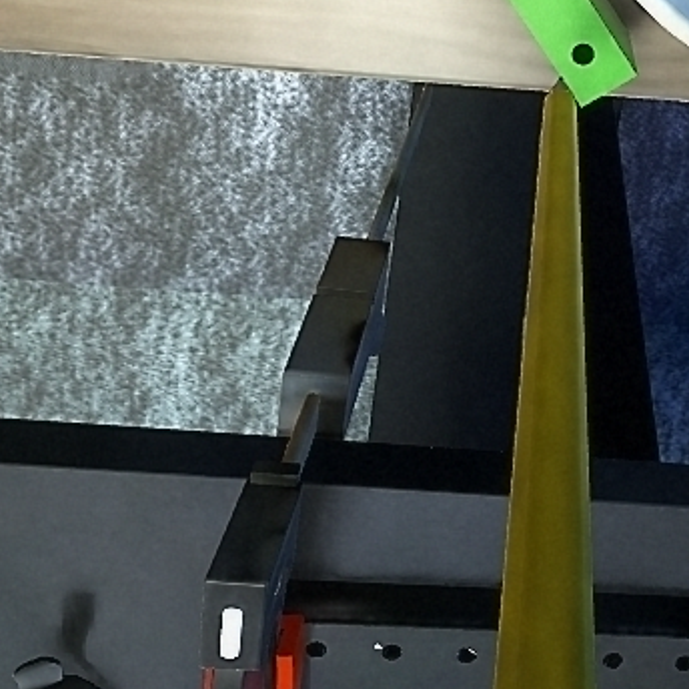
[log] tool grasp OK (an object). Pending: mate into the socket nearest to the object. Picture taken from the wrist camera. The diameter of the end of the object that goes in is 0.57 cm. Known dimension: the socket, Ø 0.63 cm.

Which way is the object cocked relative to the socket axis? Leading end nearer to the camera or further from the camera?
Further
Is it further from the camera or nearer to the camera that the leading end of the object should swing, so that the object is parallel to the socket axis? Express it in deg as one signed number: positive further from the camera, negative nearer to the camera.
-5
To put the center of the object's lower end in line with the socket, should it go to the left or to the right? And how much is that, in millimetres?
6 mm right
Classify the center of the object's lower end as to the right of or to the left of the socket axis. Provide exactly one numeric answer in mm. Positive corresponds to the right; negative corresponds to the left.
-6
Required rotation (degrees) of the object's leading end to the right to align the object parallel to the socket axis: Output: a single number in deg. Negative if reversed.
0
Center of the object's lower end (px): x=561, y=77
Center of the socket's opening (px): x=583, y=54
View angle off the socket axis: 23 degrees
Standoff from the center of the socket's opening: 14 mm
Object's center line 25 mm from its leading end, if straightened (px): x=559, y=128
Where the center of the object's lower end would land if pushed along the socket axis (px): x=561, y=54
